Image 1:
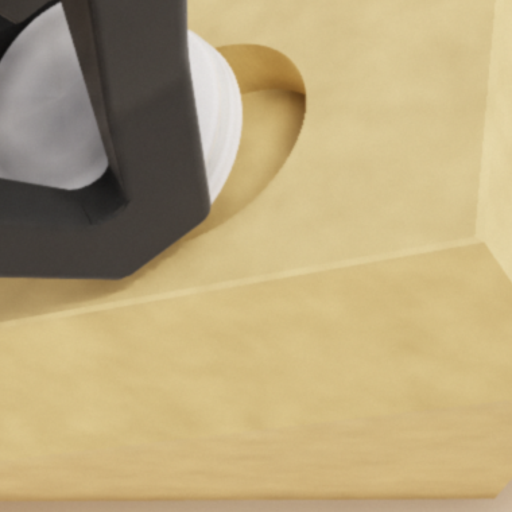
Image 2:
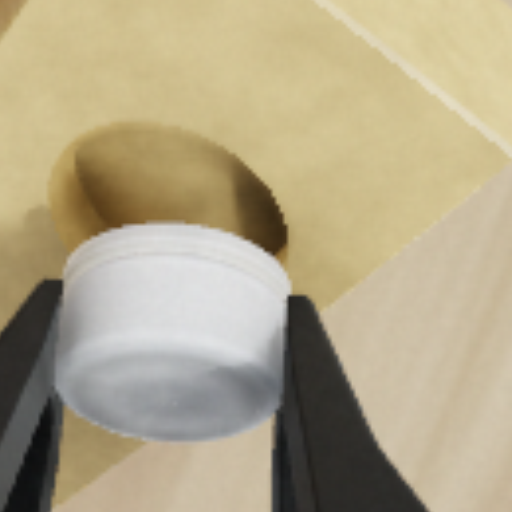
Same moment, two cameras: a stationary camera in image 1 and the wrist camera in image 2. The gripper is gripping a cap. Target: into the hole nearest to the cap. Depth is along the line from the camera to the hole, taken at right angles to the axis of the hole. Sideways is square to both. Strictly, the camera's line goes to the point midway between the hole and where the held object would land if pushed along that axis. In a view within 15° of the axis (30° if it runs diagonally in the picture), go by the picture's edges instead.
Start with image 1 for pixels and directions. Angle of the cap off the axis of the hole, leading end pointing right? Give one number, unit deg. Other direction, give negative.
+14
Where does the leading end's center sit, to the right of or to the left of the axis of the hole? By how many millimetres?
Left, 4.6 mm
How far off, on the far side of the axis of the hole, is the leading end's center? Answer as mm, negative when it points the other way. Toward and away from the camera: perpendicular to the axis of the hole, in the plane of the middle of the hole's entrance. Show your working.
Image 1: leading end at (143, 143), hole at (190, 142)
Image 2: leading end at (176, 290), hole at (165, 225)
Let g be the gap along the axis, d the offset away from image 1's camera, and s the offset to the right in image 1
s ≈ -4.6 mm
In image 1 it looks 3.6 mm out along the axis: 0.8 g + 0.61 d + 0.01 s = 3.6
In image 2 it looks 5.0 mm across the axis (right is positive): -0.9 d - 0.44 s = 5.0
Solving: g = 7.1 mm, d = -3.3 mm
So: -3.3
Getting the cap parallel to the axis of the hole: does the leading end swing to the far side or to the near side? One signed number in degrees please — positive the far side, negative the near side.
-12
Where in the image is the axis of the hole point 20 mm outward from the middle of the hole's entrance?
(107, 42)
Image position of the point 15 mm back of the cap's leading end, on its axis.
(67, 100)
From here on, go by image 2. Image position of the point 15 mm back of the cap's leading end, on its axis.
(167, 391)
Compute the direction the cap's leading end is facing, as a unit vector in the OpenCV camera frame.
[0.06, -0.75, 0.66]
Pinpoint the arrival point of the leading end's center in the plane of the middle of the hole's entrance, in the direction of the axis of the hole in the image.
(192, 254)
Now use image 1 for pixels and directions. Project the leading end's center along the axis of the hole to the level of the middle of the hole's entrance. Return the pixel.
(172, 177)
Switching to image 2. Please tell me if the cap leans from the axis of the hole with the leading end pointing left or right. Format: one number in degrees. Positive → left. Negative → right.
+16
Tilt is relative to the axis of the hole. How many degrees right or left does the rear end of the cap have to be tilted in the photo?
16° left.
